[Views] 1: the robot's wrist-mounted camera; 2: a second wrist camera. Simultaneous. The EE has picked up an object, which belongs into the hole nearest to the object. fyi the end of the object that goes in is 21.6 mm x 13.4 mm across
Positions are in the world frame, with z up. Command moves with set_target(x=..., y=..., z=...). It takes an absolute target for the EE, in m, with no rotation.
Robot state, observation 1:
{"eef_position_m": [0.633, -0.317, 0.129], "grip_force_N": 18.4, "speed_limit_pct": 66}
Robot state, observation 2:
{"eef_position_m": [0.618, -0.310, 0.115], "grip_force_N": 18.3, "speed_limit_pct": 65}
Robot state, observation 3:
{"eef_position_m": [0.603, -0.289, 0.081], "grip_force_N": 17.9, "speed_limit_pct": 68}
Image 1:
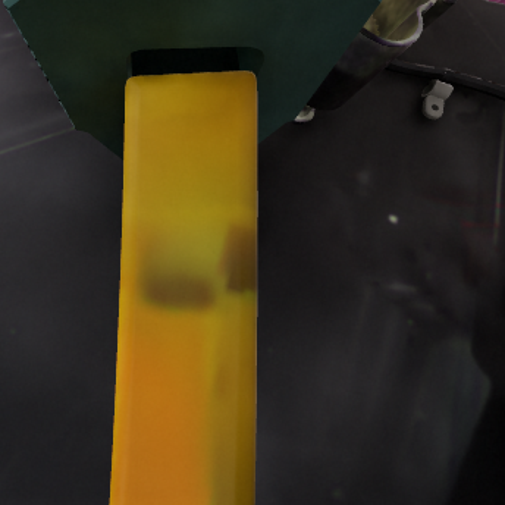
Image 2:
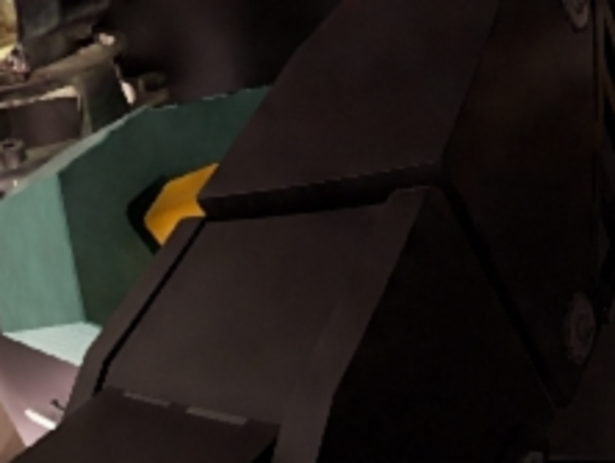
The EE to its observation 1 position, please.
set_target(x=0.633, y=-0.317, z=0.129)
